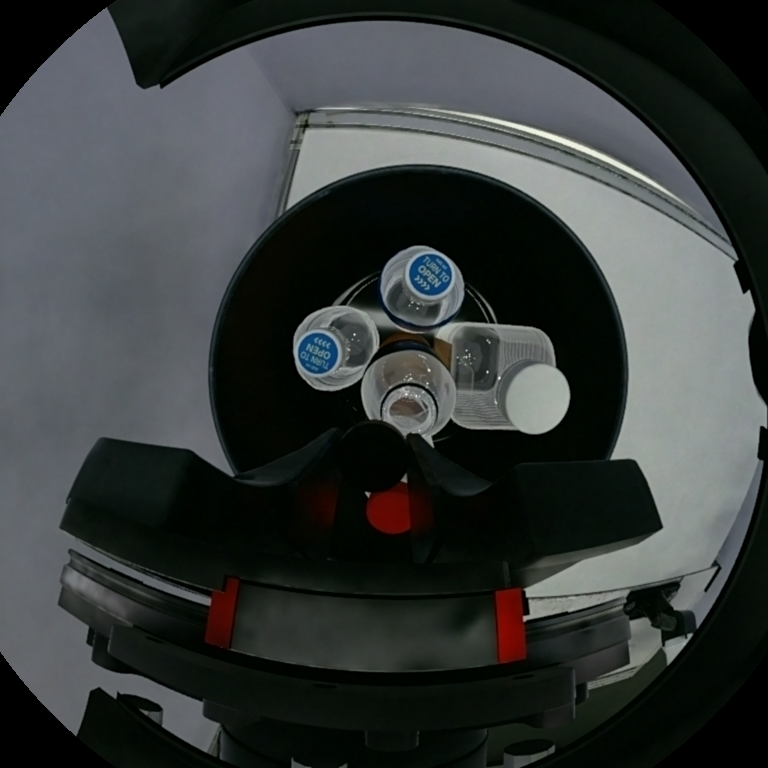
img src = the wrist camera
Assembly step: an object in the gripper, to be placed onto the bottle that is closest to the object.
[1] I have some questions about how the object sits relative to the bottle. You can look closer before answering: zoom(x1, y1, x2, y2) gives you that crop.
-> zoom(260, 370, 440, 550)
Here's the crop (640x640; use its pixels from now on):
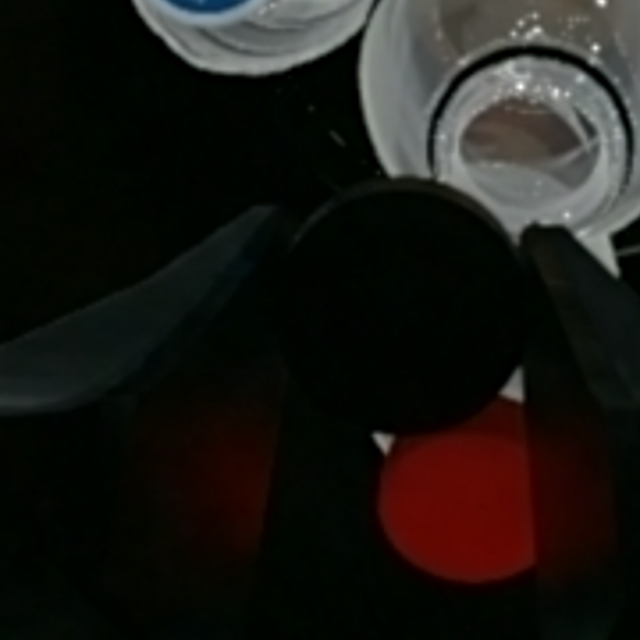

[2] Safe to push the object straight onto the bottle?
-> Not yet. Swing the object's back end 3° left and 9° away from the camera, pivoting on its leading end. Move the object 14.0 mm right and 11.9 mm towards the camera. Then push it straight on.
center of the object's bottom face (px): [404, 295]
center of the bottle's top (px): [530, 171]
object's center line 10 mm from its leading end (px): [401, 316]
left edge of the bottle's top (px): [440, 159]
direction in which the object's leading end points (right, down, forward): [0.00, -0.04, 1.00]
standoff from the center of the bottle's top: 20.9 mm
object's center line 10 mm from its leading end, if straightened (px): [395, 328]
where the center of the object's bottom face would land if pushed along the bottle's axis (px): [419, 238]
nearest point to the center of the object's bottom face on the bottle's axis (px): [531, 220]
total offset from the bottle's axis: 18.4 mm
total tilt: 9°
